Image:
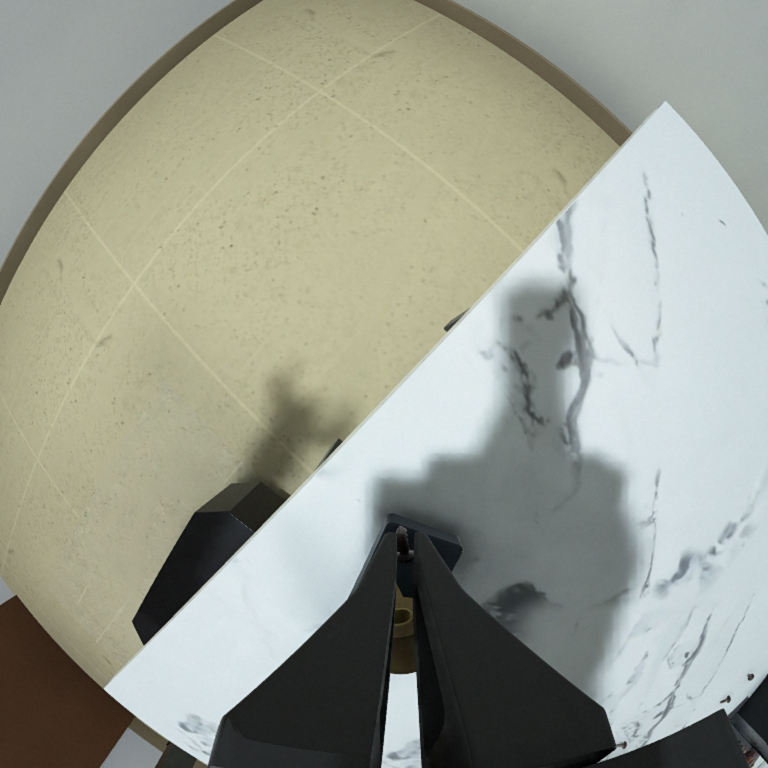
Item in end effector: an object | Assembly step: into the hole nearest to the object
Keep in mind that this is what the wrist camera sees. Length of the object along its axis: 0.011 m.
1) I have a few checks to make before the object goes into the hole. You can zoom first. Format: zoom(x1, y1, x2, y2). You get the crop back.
zoom(330, 510, 500, 680)
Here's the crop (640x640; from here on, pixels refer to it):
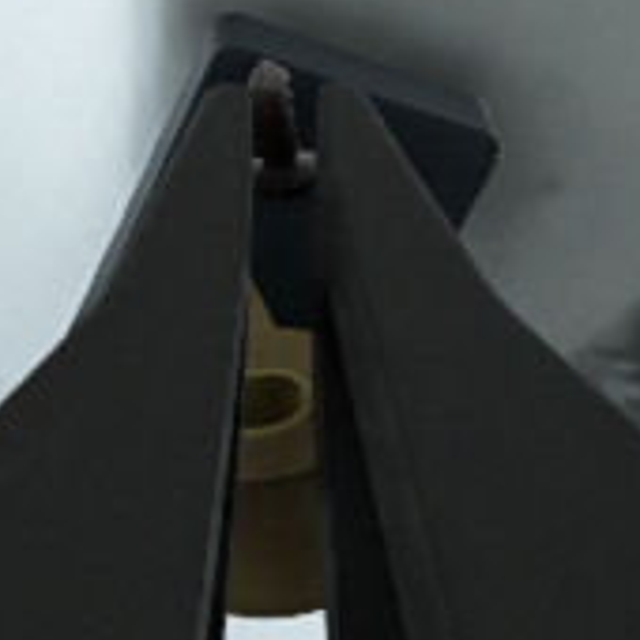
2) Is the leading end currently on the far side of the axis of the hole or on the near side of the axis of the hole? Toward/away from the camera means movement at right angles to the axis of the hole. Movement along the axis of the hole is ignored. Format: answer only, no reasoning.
Near side
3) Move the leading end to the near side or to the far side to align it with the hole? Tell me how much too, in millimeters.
4.2 mm to the far side
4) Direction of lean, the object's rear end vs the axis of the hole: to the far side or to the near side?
Far side
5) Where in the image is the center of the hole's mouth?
(257, 400)
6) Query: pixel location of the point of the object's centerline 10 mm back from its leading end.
(268, 77)
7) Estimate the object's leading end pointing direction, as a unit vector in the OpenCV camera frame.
[0.14, 0.99, -0.04]
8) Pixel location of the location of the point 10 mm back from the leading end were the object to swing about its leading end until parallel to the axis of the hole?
(270, 81)
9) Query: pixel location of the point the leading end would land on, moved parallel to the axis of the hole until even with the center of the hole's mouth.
(315, 421)
